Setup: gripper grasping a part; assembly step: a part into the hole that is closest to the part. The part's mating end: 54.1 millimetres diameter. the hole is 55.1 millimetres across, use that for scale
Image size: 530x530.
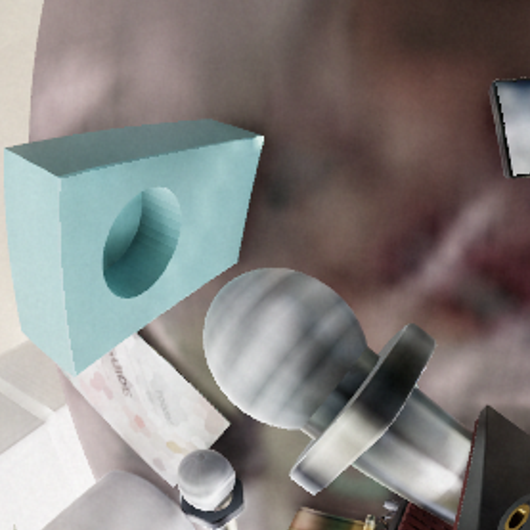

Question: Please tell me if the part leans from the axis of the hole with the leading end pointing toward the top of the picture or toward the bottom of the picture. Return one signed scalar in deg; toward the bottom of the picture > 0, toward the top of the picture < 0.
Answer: -15
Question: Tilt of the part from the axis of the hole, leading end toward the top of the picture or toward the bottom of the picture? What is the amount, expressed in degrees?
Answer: Up, 15 deg
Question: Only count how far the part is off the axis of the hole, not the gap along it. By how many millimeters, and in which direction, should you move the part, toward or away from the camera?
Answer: 18.0 mm away from the camera
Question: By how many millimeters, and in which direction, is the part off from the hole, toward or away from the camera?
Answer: 18.0 mm toward the camera
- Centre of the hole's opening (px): (144, 244)
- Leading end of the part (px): (223, 294)
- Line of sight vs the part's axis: 71 deg
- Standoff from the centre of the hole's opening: 55.9 mm
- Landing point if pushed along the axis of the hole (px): (120, 240)
